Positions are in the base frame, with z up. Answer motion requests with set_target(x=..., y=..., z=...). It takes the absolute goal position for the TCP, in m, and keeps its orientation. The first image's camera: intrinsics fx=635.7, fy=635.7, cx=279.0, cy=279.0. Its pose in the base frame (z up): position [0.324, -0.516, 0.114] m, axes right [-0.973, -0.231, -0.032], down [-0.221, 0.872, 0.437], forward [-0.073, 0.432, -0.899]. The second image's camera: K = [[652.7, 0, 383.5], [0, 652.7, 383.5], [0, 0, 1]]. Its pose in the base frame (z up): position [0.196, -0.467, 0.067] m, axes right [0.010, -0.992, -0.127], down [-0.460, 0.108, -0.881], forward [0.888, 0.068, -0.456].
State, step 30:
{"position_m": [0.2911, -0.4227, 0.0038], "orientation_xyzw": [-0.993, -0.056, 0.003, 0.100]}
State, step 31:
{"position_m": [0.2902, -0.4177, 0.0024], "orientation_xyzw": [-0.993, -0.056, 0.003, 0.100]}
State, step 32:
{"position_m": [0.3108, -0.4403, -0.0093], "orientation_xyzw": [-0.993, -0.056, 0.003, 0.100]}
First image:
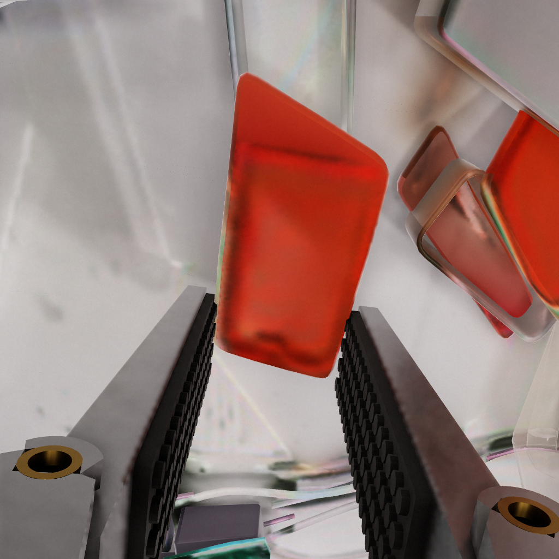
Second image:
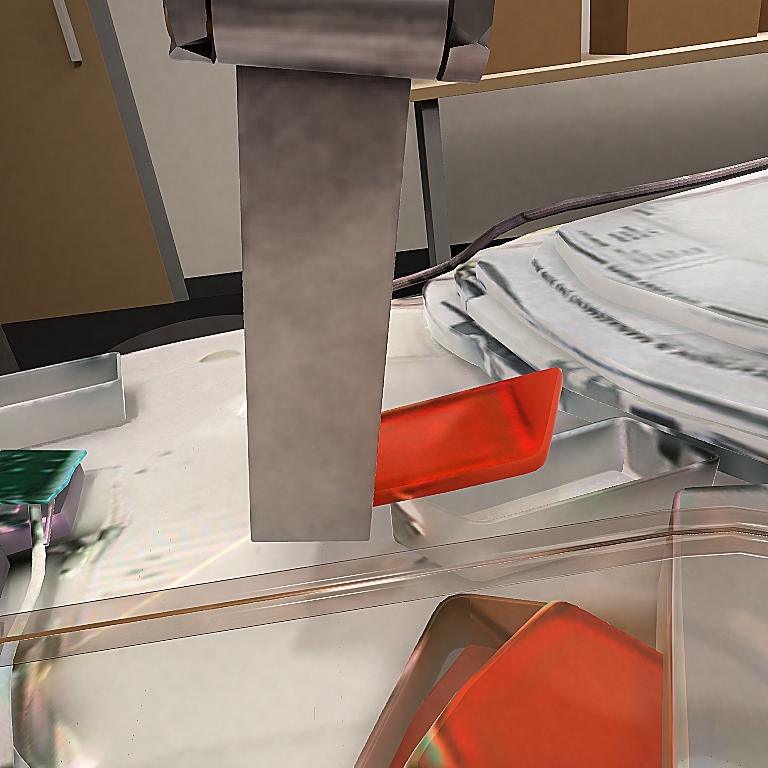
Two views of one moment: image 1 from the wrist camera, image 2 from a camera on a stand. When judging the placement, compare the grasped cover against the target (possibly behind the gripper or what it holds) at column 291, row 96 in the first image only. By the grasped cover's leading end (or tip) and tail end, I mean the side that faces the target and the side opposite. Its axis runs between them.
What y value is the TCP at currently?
-0.4403

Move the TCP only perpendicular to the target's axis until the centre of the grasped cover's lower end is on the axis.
set_target(x=0.3183, y=-0.4671, z=-0.0093)

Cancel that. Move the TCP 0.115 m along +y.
set_target(x=0.3108, y=-0.3253, z=-0.0093)
